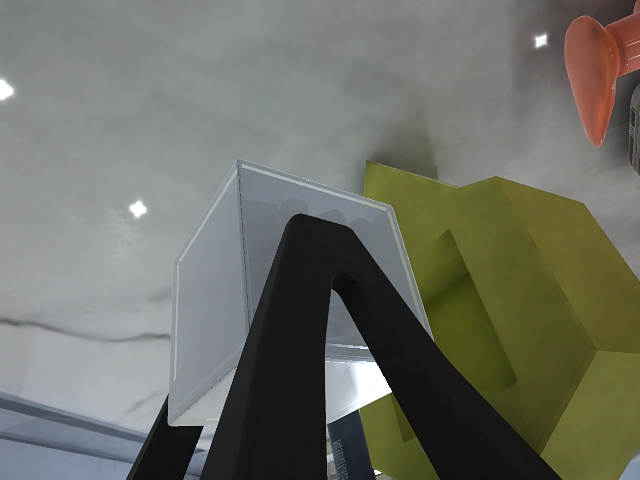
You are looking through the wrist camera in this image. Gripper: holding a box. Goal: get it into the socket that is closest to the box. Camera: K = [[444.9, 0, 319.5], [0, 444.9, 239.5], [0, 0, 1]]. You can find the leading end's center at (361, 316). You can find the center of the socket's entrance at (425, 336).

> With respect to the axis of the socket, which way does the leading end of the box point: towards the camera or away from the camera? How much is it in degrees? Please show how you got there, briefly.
If it were straight, the box would be seen about 57° from end-on
It's seen about 52° from end-on
Its back end leans 57 - 52 = 5° towards the camera, so its leading end points away from the camera
Answer: away, 5 deg
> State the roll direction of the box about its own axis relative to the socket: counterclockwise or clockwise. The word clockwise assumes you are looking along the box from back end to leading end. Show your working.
Across its leading end, its midline runs from (346, 248) to (379, 399)
Matched to the socket, that would run from (343, 251) to (383, 397)
So it's rolled about 4° clockwise
Answer: clockwise
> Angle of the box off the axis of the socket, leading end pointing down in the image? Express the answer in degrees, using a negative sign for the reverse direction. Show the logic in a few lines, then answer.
Leading end at (361, 316)
30 mm back along its center line: (258, 302)
If it were straight, that would be at (253, 306)
The difference has a component of 3.9 px up in the image
At about 4.38 px/mm, that's 3.9 / 4.38 = 0.9 mm
Its back end leans asin(0.9 / 30) = 2° that way, so its leading end points down in the image
Answer: 2
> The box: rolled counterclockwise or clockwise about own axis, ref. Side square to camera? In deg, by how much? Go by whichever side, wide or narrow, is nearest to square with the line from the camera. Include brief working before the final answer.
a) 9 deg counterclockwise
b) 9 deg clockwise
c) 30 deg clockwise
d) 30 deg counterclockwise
Across its leading end, its midline runs from (346, 248) to (379, 399)
Square to the camera, that would run from (370, 236) to (351, 401)
So it's rolled about 30° counterclockwise
Answer: d
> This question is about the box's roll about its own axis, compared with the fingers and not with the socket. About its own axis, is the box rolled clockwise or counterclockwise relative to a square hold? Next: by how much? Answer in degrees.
counterclockwise, 1 deg
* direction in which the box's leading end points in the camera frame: [0.84, 0.19, 0.51]
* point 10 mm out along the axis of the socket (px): (397, 334)
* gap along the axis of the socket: 22.0 mm
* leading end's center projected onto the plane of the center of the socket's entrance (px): (426, 322)
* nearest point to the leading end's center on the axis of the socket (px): (360, 331)
